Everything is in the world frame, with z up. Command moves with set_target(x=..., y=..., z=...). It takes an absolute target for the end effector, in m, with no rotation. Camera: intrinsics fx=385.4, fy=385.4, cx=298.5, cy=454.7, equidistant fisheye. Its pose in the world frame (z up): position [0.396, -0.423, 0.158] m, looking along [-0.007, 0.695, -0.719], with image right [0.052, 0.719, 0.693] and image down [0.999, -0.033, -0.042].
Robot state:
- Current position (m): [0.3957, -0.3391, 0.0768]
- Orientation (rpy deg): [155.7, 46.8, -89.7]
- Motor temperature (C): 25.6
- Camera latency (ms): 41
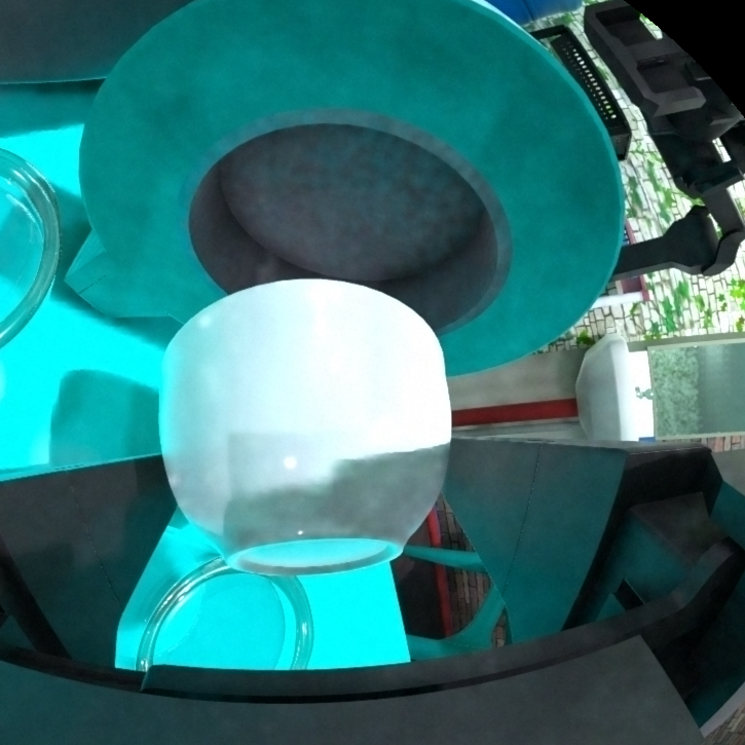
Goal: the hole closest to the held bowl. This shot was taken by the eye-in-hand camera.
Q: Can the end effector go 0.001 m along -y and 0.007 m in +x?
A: set_target(x=0.4027, y=-0.3401, z=0.0768)
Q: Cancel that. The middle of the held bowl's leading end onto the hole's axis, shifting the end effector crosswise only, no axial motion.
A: set_target(x=0.3912, y=-0.3525, z=0.0969)
